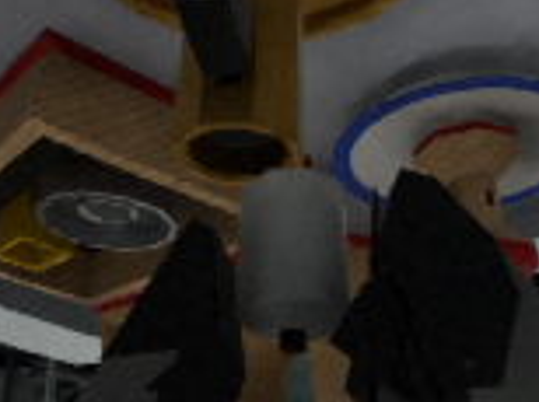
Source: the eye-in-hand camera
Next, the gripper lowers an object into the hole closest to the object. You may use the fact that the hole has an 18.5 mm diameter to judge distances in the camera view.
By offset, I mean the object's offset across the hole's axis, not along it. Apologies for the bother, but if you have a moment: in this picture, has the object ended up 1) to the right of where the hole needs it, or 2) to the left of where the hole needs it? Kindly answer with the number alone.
1
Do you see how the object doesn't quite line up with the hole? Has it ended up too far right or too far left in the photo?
It's ended up too far right.
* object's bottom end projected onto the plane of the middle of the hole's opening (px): (294, 127)
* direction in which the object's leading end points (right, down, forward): [-0.02, -0.76, 0.65]
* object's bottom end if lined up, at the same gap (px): (235, 218)
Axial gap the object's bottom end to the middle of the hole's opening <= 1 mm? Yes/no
no
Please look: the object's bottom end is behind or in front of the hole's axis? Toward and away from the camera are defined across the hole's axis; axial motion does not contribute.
in front
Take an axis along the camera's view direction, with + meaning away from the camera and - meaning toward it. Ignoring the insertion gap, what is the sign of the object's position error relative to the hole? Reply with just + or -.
-
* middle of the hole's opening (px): (237, 157)
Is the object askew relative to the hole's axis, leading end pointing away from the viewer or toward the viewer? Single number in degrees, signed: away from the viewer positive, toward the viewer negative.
5
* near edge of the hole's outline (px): (236, 130)
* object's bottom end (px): (294, 191)
